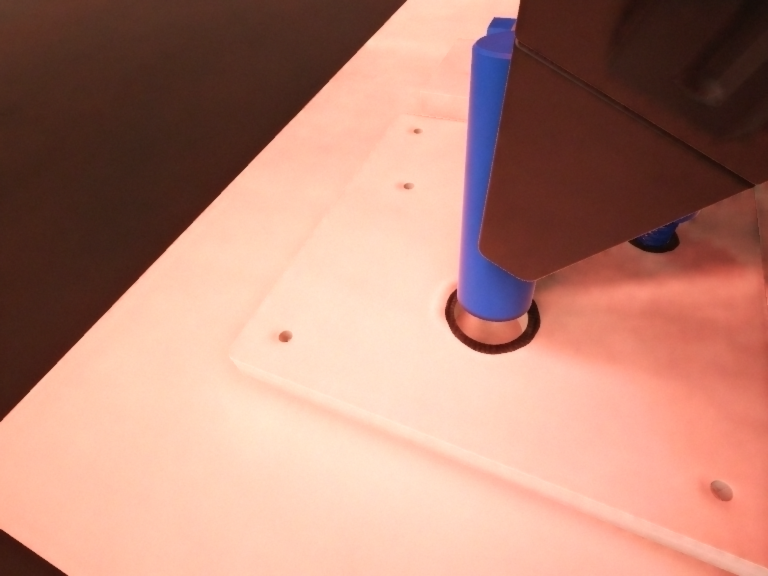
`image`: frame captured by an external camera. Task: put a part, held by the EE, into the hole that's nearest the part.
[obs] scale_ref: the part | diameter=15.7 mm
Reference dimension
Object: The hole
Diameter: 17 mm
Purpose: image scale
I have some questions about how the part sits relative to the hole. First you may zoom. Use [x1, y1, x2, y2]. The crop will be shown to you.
[390, 250, 530, 390]
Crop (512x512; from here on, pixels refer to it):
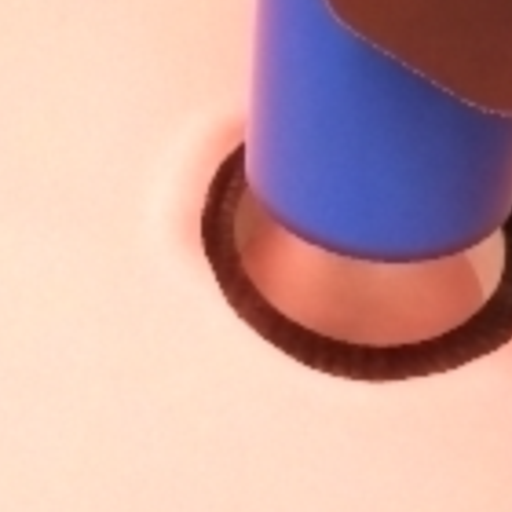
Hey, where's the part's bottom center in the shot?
[378, 173]
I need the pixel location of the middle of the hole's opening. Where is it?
[368, 230]
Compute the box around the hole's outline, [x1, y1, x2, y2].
[233, 127, 505, 345]
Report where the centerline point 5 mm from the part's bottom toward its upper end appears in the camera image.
[387, 109]
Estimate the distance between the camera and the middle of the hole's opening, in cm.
10.4 cm
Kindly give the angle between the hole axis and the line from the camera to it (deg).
35
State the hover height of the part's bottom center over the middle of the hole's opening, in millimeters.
9
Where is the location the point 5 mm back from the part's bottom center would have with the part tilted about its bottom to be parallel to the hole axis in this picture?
[388, 121]
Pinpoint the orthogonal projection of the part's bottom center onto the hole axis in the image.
[384, 148]
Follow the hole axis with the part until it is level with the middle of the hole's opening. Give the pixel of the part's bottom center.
[363, 255]
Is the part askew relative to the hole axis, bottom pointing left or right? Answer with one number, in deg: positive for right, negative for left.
2
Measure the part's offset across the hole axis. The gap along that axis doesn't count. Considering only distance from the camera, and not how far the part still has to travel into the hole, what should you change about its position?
Move it farther from the camera
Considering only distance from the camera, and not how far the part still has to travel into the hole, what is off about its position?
It is too close to the camera
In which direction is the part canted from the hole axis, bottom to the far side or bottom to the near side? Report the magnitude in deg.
10° to the near side
